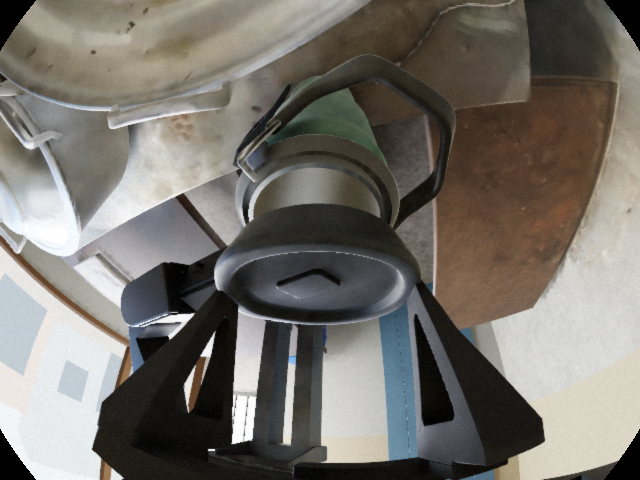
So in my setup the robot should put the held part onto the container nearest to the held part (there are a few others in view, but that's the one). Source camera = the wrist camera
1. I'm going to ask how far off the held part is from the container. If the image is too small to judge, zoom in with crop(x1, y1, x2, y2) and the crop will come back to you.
crop(170, 100, 410, 340)
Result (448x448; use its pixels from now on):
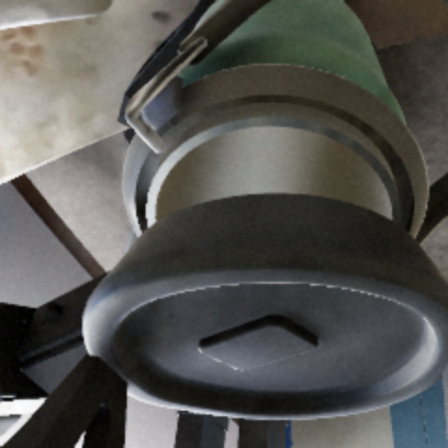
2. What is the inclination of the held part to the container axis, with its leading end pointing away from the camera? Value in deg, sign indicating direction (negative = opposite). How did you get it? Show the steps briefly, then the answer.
If it were straight, the held part would be seen about 51° from end-on
It's seen about 60° from end-on
Its tail end leans 60 - 51 = 9° away from the camera, so its leading end points towards the camera
Answer: -9
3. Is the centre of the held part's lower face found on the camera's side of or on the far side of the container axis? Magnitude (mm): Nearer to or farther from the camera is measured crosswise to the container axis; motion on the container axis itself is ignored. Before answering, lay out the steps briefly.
Leading end at (270, 296), container at (273, 230)
Gap along the axis ≈ 19.6 mm
Pushed straight on, it lands at (272, 240)
Its miss has a component of 10.1 px away from the camera
Scale that way ≈ 2.67 px/mm
Offset = 10.1 / 2.67 = 3.8 mm
Answer: far side, 3.8 mm
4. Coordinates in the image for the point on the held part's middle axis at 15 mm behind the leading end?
(269, 352)
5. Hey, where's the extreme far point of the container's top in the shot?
(269, 309)
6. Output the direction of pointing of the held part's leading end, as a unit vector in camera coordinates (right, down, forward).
[0.01, -0.82, 0.57]
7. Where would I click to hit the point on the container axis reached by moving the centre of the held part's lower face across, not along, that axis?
(270, 286)
